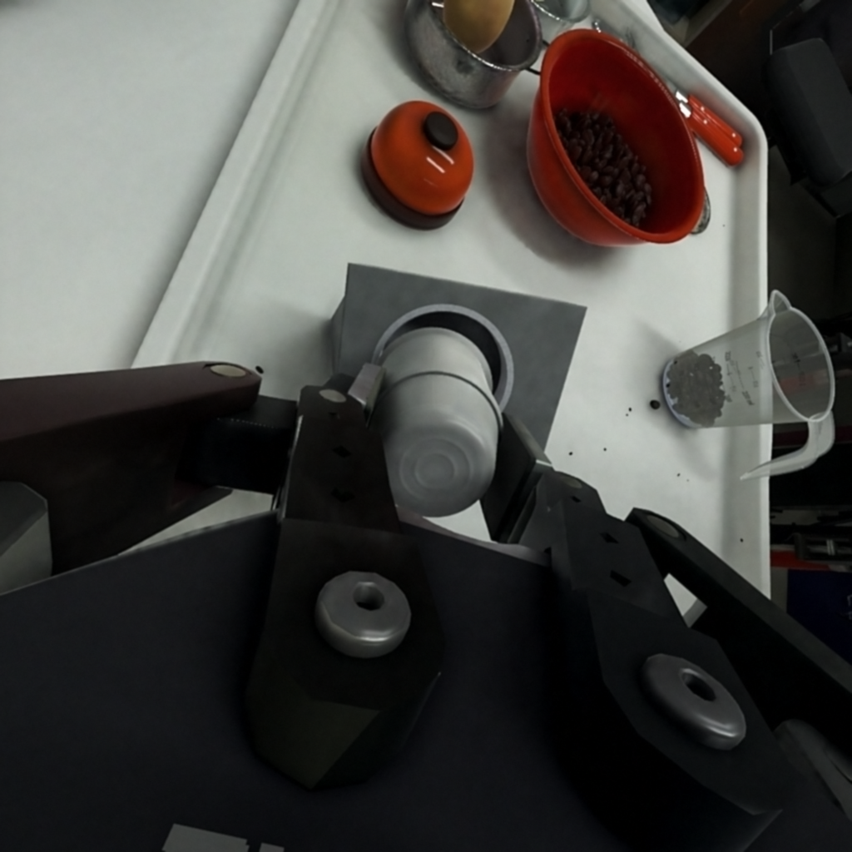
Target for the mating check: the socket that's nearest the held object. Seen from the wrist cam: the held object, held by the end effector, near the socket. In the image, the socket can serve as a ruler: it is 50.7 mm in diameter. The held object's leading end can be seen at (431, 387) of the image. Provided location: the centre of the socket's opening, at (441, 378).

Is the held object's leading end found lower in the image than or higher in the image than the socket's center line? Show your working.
Leading end at (431, 387), socket at (441, 378)
Gap along the axis ≈ 0.9 mm
Pushed straight in, it lands at (431, 386)
Its miss has a component of 8.2 px toward the bottom of the picture
Scale that way ≈ 2.5 px/mm
Offset = 8.2 / 2.5 = 3.3 mm
So: Lower

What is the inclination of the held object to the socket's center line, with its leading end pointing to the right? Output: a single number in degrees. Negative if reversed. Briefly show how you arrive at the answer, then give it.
Leading end at (431, 387)
50 mm back along its center line: (433, 436)
If it were straight, that would be at (434, 435)
The difference has a component of 1.2 px to the left
At about 3.61 px/mm, that's 1.2 / 3.61 = 0.3 mm
Its tail end leans asin(0.3 / 50) = 0° that way
So: 0

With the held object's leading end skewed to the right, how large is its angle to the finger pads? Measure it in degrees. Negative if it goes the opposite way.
0

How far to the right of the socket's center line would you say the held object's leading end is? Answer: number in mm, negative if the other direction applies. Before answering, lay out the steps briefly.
Leading end at (431, 387), socket at (441, 378)
Gap along the axis ≈ 0.9 mm
Pushed straight in, it lands at (431, 386)
Its miss has a component of 10.0 px to the left
Scale that way ≈ 2.57 px/mm
Offset = 10.0 / 2.57 = 3.9 mm
So: -3.9
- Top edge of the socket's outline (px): (442, 311)
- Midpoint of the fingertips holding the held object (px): (433, 416)
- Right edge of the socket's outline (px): (507, 378)
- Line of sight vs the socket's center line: 14°
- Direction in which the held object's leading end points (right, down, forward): [0.00, -0.36, 0.93]
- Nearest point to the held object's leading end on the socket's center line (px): (441, 379)
